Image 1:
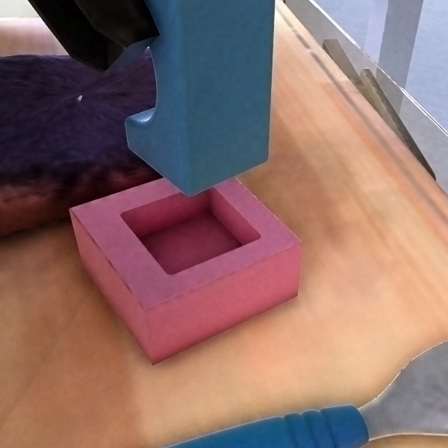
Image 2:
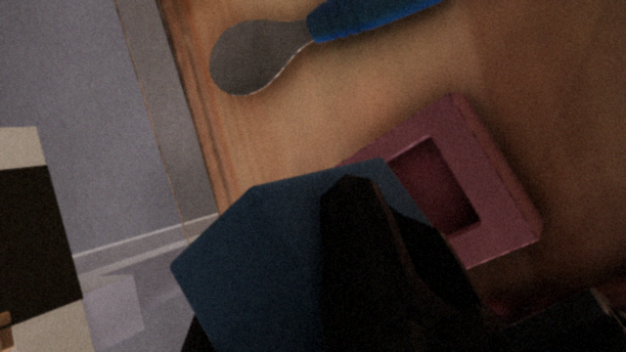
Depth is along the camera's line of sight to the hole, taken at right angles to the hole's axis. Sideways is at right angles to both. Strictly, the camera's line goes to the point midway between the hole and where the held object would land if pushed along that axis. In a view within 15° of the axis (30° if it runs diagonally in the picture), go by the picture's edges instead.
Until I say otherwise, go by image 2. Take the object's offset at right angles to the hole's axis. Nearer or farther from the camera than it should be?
farther

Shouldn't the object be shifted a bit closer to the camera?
Yes

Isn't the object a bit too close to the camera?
No

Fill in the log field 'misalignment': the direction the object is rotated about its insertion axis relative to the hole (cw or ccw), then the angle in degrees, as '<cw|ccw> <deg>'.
ccw 7

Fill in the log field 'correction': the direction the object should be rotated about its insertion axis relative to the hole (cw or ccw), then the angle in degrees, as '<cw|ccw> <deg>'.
cw 7

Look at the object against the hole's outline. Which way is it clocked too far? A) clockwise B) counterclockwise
B
